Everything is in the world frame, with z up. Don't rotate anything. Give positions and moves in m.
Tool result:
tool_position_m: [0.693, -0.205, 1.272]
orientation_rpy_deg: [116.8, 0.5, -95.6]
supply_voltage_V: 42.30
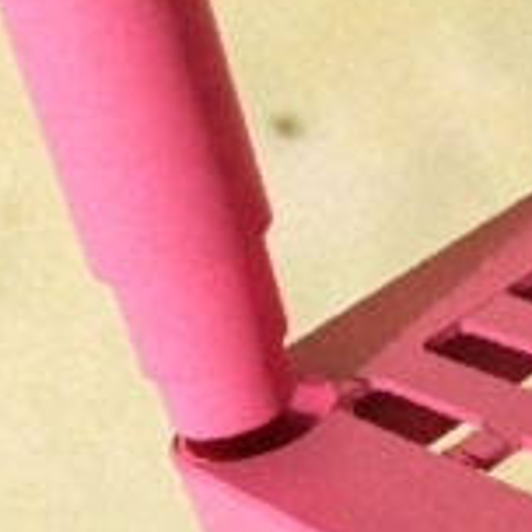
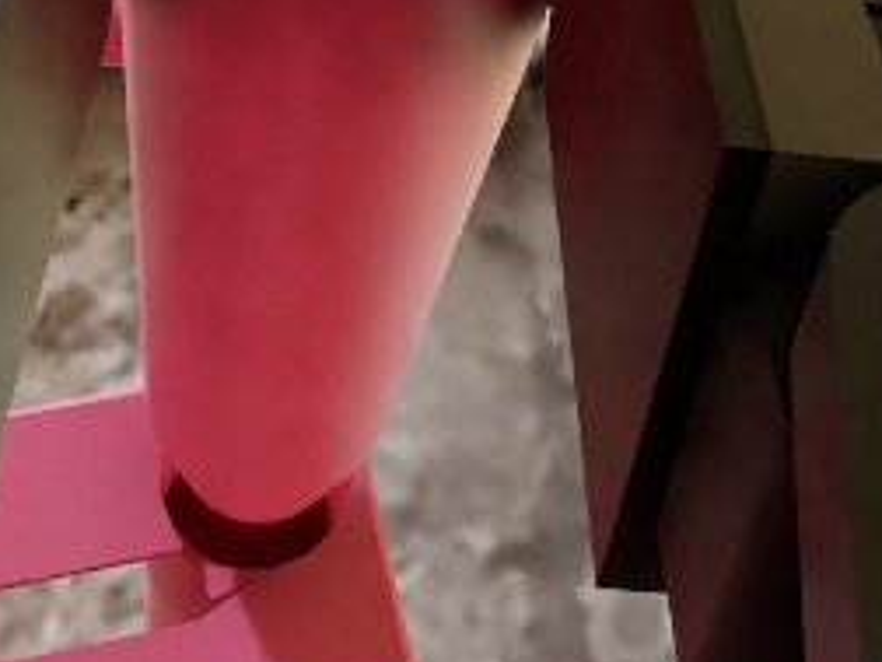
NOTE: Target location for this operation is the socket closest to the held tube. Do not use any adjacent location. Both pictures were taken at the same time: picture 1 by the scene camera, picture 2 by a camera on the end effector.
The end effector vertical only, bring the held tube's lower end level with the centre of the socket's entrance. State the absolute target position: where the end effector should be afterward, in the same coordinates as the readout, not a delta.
[0.693, -0.205, 1.268]
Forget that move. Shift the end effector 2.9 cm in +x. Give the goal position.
[0.722, -0.205, 1.272]
